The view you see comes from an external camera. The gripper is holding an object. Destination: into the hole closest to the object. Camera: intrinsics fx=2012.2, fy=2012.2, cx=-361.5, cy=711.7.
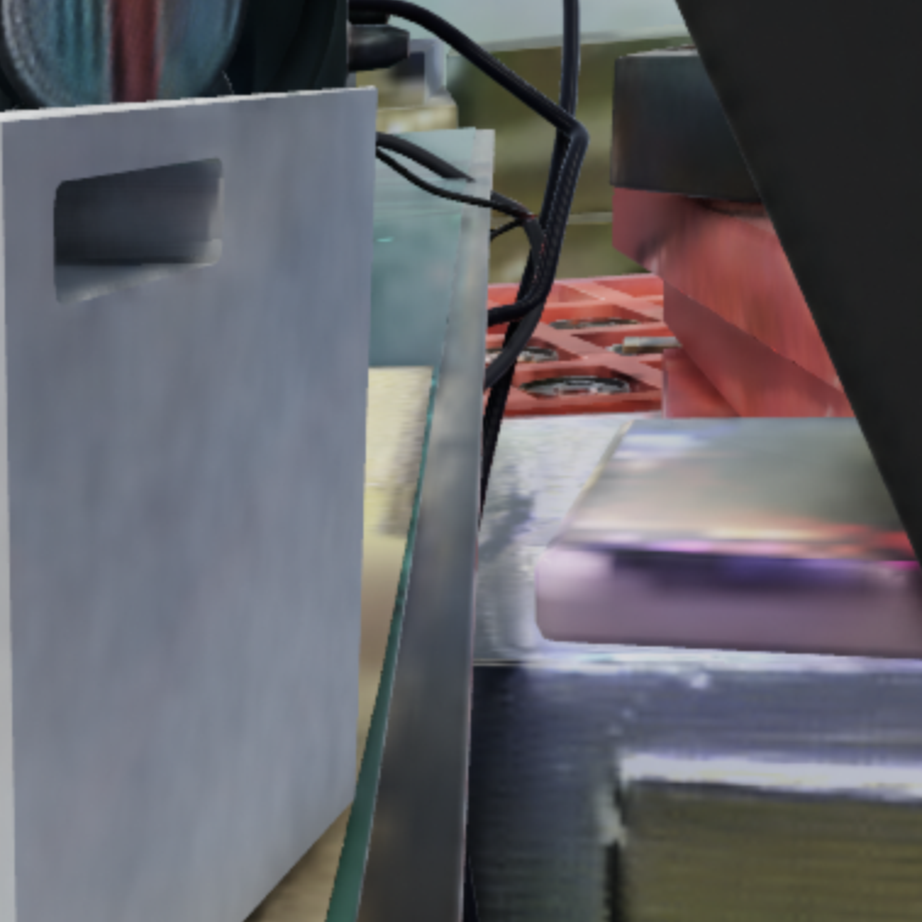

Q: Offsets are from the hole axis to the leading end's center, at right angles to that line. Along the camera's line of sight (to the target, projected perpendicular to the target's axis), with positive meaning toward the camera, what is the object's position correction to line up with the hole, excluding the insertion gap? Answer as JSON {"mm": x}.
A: {"mm": 7.1}

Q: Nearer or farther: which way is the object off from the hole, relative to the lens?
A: Farther

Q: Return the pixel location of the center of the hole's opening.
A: (146, 226)

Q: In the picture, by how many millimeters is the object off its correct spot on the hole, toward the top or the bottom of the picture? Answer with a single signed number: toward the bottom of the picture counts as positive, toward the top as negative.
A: +15.2 mm

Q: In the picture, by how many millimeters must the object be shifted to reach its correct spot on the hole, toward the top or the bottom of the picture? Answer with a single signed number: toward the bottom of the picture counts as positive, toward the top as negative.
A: -15.2 mm

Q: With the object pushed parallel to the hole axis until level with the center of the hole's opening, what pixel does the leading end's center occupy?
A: (176, 504)

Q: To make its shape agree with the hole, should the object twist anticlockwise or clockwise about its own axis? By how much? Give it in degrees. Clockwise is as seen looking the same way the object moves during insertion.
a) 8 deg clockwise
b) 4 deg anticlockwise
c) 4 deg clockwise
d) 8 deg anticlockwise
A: a

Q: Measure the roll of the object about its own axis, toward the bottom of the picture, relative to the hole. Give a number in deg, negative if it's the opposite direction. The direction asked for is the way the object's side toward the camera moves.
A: 8

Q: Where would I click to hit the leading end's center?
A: (577, 522)

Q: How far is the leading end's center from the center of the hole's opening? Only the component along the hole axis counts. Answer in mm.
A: 21.3 mm

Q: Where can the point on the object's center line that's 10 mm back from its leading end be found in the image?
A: (798, 526)

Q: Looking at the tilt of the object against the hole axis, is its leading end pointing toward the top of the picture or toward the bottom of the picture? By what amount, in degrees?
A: 2 deg down

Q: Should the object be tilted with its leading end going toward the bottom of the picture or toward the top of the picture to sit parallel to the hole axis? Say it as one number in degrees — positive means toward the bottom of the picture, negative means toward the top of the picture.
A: -2

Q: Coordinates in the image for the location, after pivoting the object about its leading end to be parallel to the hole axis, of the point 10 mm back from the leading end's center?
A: (798, 531)

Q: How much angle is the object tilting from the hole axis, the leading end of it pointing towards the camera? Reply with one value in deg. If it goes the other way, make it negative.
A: 0

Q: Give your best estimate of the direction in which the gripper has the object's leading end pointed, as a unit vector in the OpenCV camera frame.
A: [-0.83, -0.07, 0.56]

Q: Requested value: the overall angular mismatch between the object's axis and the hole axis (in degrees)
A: 2

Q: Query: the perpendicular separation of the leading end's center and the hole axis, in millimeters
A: 16.8
